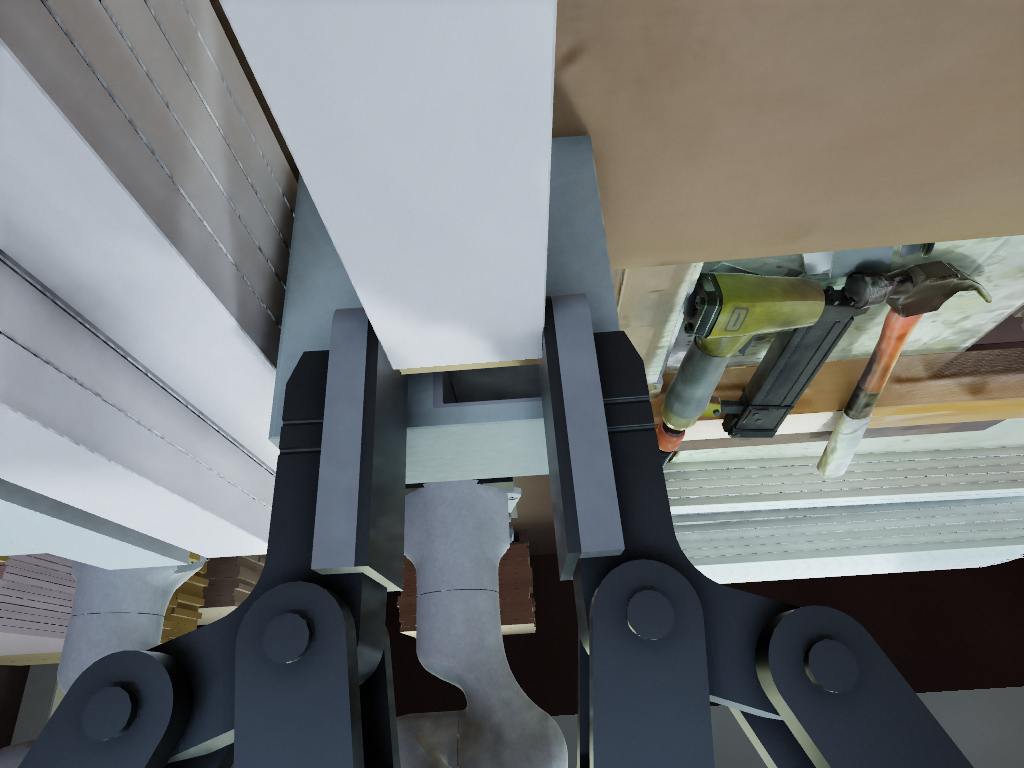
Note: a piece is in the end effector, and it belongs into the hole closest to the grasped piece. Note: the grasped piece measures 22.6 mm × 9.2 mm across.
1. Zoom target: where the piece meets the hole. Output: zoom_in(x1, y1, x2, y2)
zoom_in(220, 0, 810, 590)
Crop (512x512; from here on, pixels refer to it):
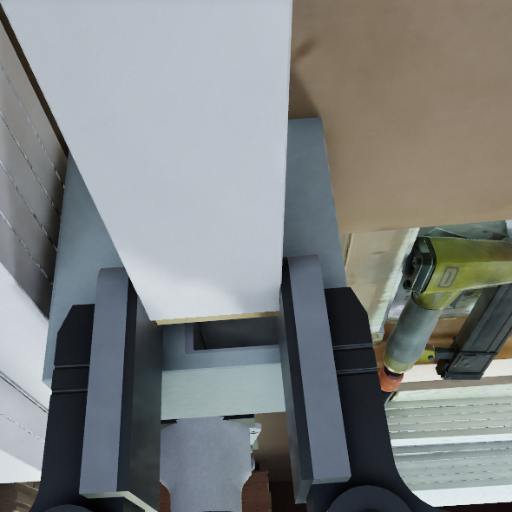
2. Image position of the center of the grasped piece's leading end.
[217, 309]
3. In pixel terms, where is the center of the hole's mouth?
[251, 323]
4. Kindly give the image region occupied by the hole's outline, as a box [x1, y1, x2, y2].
[192, 298, 311, 350]
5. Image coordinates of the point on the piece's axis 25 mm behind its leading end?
[201, 232]
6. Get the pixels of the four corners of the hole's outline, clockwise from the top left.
[192, 306], [306, 298], [311, 342], [193, 350]
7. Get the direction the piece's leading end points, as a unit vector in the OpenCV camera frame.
[0.03, 0.40, 0.91]
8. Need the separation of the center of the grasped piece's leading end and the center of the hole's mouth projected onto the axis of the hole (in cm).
0.8
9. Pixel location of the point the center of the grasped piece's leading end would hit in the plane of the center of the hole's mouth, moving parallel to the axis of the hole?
[221, 329]
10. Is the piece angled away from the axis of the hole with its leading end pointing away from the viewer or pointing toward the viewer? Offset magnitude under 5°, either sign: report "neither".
neither
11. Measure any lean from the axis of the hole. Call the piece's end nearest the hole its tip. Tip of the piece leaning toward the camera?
No
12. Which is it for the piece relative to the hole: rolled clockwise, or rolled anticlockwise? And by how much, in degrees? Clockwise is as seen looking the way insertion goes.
1° anticlockwise
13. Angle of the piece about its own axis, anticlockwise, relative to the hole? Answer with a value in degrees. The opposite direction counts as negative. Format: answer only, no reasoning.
1
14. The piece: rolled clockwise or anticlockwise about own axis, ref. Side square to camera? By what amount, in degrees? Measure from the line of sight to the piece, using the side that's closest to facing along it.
7° clockwise
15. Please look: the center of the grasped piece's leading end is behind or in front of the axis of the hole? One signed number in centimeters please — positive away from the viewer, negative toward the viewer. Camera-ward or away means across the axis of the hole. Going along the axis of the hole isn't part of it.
0.0
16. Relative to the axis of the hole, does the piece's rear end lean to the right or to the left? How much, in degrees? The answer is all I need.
0°
